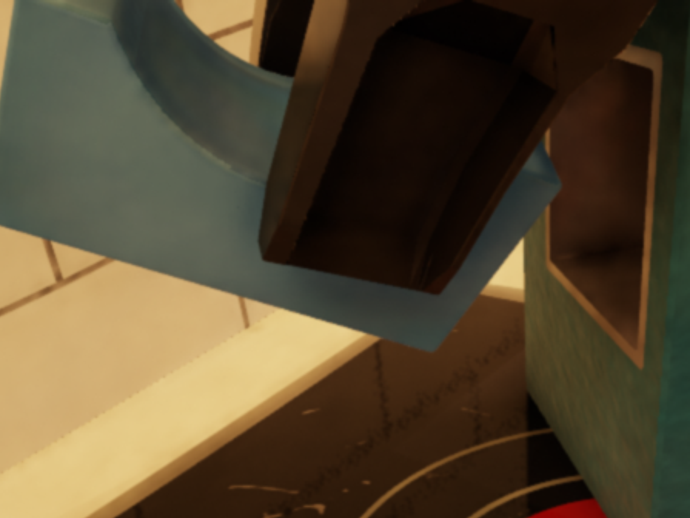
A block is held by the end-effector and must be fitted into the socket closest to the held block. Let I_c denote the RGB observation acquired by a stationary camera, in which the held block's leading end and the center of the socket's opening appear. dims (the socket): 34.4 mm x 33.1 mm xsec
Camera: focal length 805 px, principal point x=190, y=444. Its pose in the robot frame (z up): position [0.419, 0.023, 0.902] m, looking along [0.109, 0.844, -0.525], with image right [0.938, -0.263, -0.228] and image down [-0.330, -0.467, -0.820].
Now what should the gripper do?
Swing the block's back end 27° down in the image and 18° farther from the camera, pivoting on its leading end. Roll it 18° counterclockwise, as seen from its back end. Then push it straight in.

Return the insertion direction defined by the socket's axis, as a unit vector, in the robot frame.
[0.95, -0.32, 0.00]

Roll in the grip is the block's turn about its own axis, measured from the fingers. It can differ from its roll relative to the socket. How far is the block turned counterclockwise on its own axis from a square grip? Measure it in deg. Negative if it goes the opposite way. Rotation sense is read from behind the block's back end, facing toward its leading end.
-12

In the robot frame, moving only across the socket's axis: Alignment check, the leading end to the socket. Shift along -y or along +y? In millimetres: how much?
0.2 mm +y

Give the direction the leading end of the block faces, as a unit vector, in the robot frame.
[0.83, -0.18, -0.52]

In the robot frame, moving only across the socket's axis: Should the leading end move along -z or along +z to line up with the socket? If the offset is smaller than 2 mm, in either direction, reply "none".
none

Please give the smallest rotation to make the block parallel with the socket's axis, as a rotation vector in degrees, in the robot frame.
[-10, -30, -6]

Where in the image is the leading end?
x=472, y=212

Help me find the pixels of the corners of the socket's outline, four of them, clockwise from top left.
x=549, y=36, x=654, y=69, x=637, y=352, x=549, y=260

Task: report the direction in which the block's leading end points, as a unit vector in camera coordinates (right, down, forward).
[0.95, 0.24, 0.21]

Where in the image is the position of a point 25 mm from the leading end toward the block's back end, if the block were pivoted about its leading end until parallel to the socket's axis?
x=289, y=250
